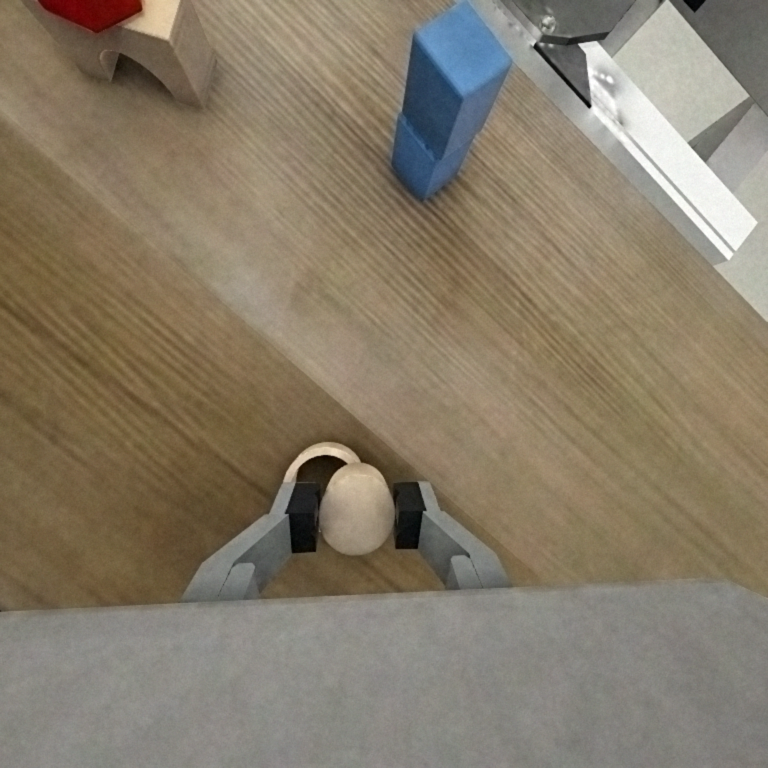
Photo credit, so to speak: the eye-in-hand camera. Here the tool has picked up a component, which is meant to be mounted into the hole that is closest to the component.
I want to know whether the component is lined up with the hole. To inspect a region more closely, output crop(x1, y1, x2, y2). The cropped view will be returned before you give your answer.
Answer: crop(280, 370, 480, 570)
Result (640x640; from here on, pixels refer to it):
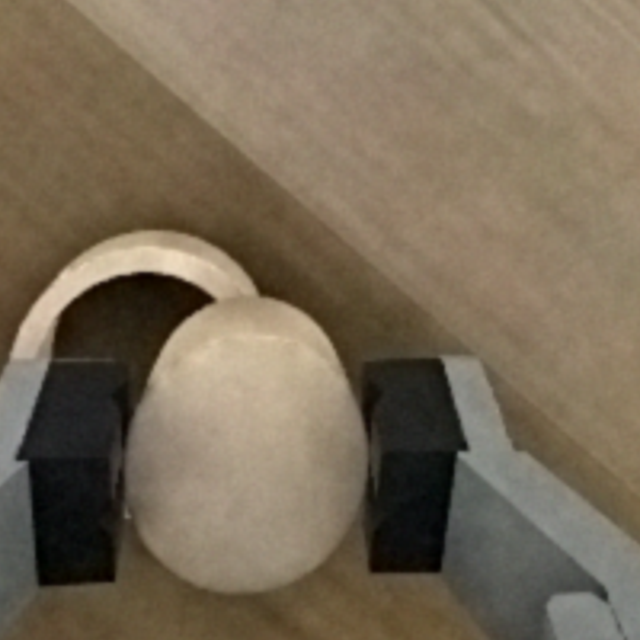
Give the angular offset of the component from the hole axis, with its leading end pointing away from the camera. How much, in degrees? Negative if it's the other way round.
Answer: 6
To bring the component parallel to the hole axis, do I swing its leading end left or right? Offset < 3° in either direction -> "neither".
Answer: neither
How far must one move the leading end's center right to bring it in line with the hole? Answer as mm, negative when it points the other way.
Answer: -16
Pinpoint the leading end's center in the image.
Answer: (247, 393)
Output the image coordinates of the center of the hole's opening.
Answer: (141, 381)
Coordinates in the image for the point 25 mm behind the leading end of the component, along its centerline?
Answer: (247, 452)
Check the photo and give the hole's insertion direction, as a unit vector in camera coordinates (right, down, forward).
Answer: [-0.11, 0.03, 0.99]
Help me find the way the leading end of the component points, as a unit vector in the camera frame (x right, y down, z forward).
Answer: [-0.10, 0.13, 0.99]
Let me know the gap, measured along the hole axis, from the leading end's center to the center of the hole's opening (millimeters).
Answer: 2 mm
